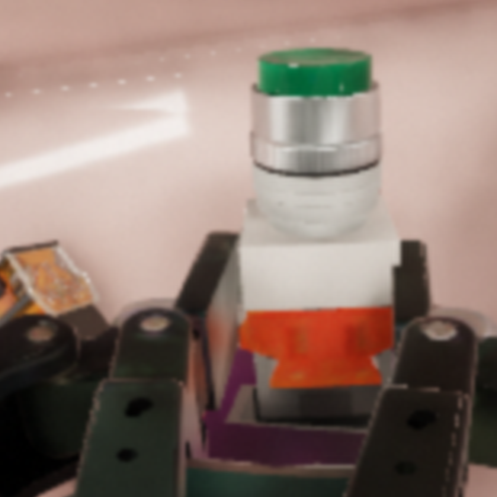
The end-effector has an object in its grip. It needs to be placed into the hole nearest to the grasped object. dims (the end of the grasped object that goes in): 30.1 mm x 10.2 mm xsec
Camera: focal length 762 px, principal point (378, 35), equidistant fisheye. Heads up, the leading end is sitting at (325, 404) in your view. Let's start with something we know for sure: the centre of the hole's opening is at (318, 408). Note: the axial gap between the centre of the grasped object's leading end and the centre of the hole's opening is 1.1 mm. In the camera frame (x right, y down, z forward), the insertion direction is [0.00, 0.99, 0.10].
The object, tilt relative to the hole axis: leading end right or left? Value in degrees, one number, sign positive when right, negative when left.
0

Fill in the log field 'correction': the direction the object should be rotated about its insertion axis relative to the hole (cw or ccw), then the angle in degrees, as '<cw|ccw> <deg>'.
cw 10

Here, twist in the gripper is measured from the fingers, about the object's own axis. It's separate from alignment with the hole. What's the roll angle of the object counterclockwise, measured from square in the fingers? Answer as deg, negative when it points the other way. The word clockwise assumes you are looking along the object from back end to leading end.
6
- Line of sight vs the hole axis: 56 deg
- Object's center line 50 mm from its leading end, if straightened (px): (318, 205)
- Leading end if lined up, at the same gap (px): (318, 405)
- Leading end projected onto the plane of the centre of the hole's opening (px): (325, 408)
